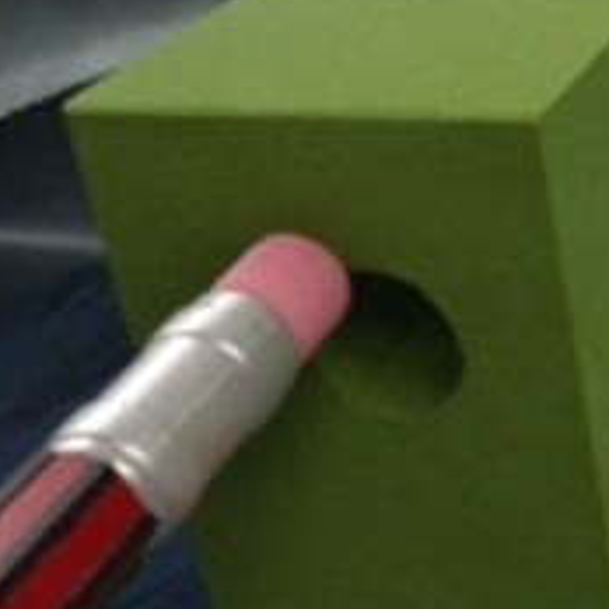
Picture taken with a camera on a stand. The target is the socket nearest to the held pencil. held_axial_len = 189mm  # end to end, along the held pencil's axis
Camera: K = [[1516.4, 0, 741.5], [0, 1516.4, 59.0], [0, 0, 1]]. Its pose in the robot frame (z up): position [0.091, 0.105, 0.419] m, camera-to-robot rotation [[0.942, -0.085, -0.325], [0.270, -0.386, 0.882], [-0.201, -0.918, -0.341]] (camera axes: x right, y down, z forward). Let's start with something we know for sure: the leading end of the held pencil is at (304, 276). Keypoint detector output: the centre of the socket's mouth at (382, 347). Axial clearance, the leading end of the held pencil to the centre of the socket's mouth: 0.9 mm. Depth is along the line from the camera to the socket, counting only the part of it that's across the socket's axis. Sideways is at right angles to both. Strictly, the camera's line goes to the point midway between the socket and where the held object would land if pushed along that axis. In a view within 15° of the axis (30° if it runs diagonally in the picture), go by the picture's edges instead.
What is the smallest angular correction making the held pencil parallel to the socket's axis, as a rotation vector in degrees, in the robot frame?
[-3, 0, 0]
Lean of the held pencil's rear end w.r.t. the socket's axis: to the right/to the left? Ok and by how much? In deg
Right, 2°
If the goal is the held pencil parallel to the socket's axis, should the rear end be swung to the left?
Yes
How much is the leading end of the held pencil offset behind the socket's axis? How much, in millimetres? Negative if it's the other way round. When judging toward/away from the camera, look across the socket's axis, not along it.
-0.9
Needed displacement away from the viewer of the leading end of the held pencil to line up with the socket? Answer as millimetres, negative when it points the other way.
+0.9
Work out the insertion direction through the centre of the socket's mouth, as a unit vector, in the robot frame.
[0.00, 1.00, 0.00]
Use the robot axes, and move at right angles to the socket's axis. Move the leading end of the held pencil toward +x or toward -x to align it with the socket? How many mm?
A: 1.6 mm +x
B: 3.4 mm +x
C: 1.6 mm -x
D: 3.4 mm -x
B
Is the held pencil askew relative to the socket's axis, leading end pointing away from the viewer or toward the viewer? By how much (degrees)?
Toward, 2°
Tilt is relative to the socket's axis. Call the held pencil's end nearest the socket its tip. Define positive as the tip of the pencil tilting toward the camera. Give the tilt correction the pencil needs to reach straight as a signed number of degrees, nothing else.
-2
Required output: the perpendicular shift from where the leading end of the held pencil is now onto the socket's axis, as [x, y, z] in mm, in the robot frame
[3.4, 0.0, -6.1]
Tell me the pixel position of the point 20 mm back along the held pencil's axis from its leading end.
(114, 482)
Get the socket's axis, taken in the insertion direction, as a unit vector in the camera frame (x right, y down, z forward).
[0.27, -0.39, 0.88]
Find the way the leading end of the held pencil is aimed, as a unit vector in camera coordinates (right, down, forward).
[0.26, -0.43, 0.86]
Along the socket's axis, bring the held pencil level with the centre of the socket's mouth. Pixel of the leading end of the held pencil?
(311, 269)
